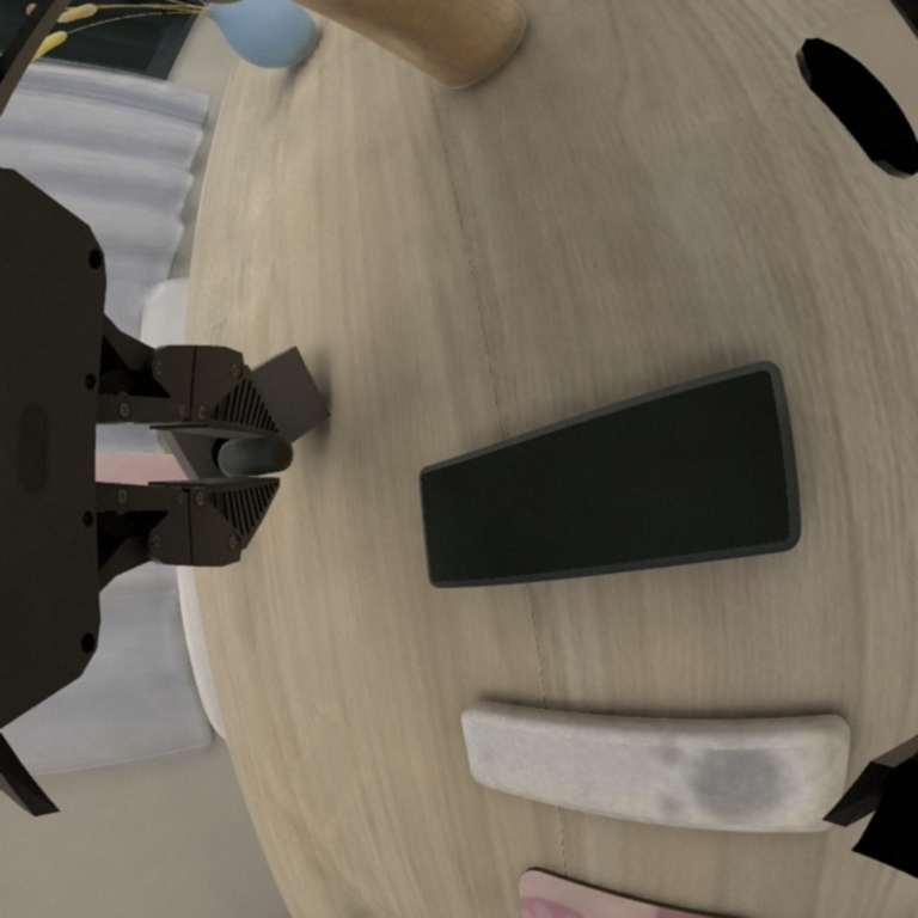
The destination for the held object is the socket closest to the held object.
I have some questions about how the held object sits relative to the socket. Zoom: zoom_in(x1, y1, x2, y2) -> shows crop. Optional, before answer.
zoom_in(190, 400, 310, 520)
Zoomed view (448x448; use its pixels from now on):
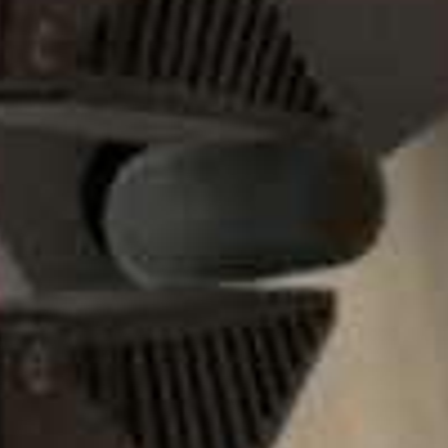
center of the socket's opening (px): x=146, y=198
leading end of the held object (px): x=159, y=218
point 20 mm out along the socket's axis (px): x=195, y=198
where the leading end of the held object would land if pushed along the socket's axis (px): x=142, y=217

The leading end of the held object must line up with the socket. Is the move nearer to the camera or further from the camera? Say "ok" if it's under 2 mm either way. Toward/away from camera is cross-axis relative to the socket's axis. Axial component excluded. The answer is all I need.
ok

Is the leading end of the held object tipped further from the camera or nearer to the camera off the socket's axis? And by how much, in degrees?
nearer, 13°

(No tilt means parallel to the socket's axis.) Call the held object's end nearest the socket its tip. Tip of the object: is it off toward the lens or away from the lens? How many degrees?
Toward the lens, 13°

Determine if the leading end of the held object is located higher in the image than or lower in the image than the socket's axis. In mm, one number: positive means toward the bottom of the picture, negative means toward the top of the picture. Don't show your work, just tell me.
2.7

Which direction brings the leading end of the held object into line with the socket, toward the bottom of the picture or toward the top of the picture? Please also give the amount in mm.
up, 2.7 mm
